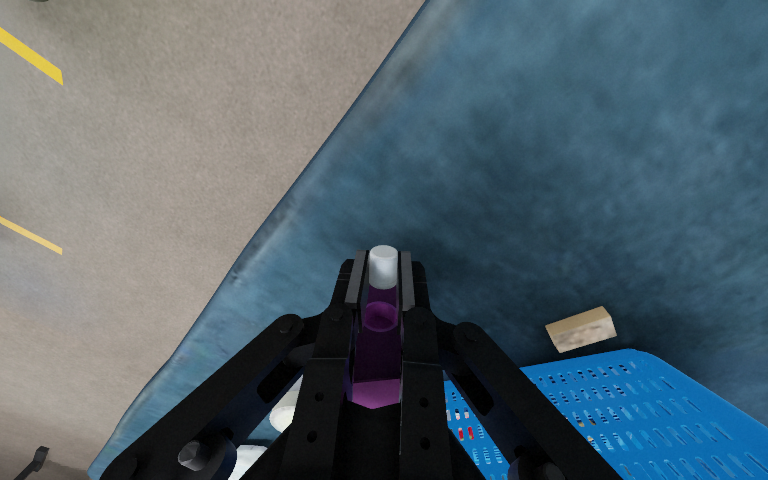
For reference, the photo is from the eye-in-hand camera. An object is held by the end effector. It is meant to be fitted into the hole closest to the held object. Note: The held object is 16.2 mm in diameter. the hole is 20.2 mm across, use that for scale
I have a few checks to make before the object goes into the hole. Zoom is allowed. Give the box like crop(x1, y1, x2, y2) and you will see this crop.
crop(310, 230, 450, 370)
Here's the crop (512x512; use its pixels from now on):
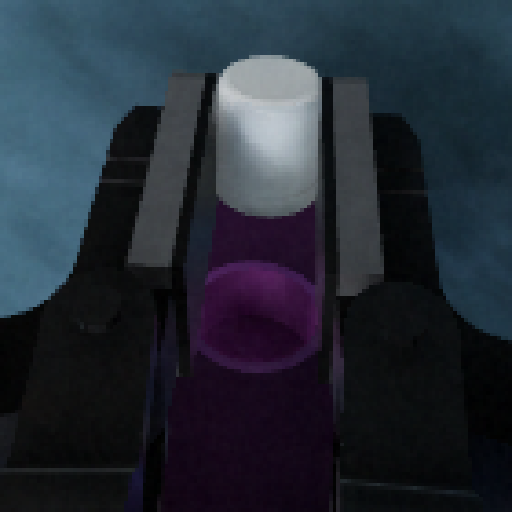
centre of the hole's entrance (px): (255, 313)
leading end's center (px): (266, 183)
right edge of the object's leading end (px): (320, 186)
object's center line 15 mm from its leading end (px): (270, 100)
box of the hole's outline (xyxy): [193, 268, 317, 362]
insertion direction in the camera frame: [-0.06, 0.87, 0.49]
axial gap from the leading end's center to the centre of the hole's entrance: 24.9 mm
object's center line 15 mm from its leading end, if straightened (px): (273, 101)
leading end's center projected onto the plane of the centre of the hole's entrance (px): (257, 301)
